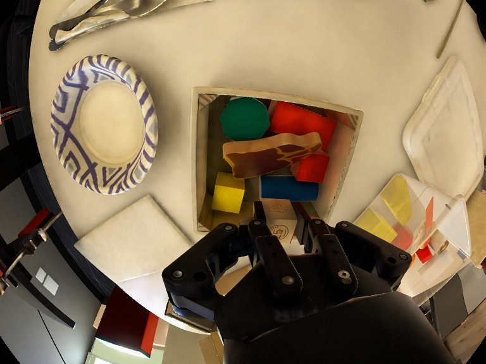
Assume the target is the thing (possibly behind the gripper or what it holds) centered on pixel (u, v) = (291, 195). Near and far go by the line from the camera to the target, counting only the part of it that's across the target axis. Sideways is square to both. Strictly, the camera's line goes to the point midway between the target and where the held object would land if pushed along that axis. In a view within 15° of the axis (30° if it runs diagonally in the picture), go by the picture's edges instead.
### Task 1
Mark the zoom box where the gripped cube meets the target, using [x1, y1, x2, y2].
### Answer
[160, 120, 340, 300]
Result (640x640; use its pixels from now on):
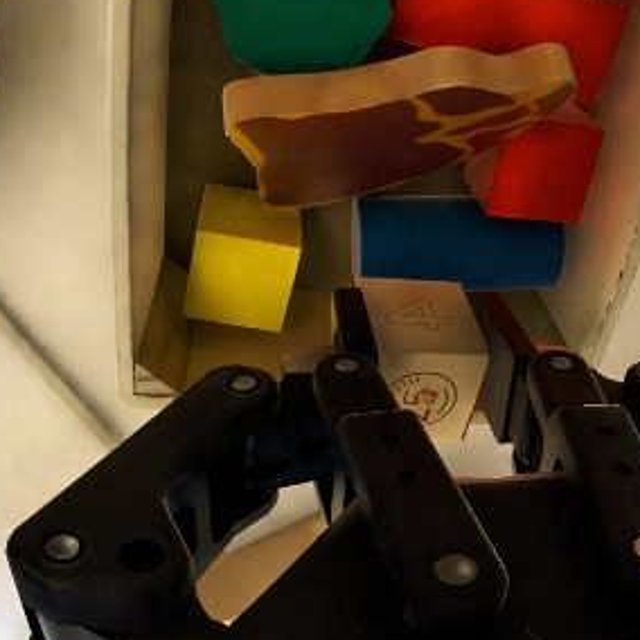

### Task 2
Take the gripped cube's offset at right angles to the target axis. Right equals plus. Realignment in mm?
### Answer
22.8 mm

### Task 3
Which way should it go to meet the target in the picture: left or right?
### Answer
Right

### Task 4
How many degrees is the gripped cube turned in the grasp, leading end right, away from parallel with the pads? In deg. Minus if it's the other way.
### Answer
-1

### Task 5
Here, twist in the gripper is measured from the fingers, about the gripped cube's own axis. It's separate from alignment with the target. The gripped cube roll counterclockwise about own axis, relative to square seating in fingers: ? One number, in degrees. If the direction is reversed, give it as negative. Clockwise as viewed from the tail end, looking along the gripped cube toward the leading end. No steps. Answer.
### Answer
-5

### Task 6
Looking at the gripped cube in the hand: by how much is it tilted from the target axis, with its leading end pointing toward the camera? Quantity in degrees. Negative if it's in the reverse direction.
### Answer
2

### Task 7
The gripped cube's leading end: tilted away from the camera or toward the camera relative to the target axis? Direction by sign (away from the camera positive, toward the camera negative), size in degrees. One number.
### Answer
-2

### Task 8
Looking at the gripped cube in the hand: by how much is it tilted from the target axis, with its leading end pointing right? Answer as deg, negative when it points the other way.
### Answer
0

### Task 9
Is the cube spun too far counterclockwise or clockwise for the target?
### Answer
Clockwise

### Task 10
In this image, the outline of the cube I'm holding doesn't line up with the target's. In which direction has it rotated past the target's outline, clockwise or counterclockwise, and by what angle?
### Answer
Clockwise, 6°.

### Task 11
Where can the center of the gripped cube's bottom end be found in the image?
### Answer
(397, 323)

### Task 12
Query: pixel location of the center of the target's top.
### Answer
(466, 269)

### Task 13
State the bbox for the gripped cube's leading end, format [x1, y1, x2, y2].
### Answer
[334, 275, 462, 365]

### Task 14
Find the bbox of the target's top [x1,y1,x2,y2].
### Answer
[359, 250, 567, 288]

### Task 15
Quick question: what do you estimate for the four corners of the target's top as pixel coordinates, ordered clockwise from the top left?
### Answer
(361, 255), (567, 250), (560, 282), (359, 288)

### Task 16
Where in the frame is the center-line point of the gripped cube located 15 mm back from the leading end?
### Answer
(406, 360)

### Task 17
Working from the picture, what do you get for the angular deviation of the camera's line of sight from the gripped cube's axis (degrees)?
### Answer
39

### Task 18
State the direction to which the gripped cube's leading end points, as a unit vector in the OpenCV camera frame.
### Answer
[-0.04, -0.49, 0.87]

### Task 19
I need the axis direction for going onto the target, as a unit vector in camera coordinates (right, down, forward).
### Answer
[-0.02, -0.47, 0.88]

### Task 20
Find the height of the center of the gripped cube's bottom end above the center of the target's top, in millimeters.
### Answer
18.5

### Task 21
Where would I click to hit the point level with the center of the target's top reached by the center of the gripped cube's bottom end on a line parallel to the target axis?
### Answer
(387, 285)

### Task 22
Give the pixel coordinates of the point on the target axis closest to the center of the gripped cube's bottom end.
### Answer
(482, 306)

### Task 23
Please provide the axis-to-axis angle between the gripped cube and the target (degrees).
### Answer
2
